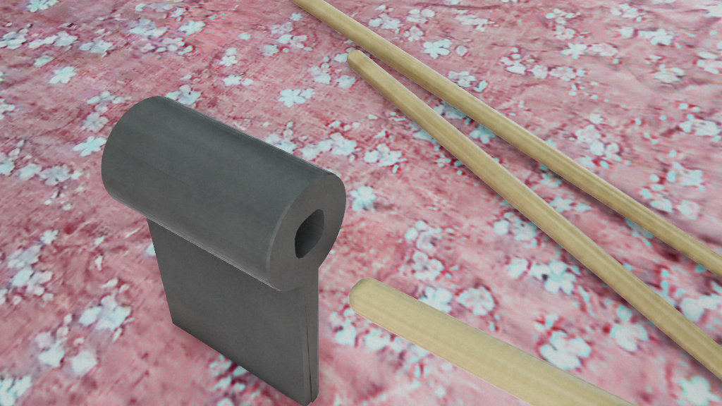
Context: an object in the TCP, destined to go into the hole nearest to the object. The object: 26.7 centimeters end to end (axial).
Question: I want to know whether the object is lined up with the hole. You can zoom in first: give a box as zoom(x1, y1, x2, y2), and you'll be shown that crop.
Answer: zoom(170, 76, 500, 406)
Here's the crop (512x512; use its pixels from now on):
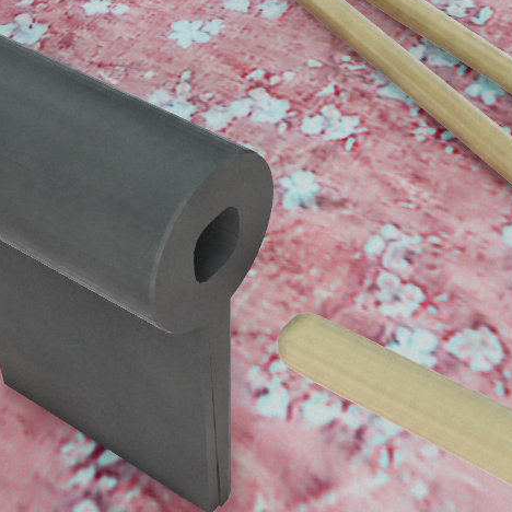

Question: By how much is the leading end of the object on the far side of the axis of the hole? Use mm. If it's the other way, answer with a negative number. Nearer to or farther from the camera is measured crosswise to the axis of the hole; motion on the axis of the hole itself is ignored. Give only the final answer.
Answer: -4

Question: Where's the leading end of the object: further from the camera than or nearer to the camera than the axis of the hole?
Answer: Nearer

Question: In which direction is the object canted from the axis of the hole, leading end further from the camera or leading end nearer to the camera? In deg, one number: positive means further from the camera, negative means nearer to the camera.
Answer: 8

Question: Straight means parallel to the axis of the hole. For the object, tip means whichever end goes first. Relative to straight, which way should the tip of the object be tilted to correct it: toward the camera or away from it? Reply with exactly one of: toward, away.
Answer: toward

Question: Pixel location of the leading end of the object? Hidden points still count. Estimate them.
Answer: (286, 333)

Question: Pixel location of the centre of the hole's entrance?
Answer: (217, 244)

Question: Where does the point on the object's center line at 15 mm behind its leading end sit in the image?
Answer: (384, 382)

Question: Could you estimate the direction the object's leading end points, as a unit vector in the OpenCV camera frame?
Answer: [-0.78, -0.33, 0.53]

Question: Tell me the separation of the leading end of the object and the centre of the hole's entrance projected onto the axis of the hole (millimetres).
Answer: 16 mm

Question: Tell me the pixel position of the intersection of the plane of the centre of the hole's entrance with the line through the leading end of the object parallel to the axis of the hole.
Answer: (184, 279)
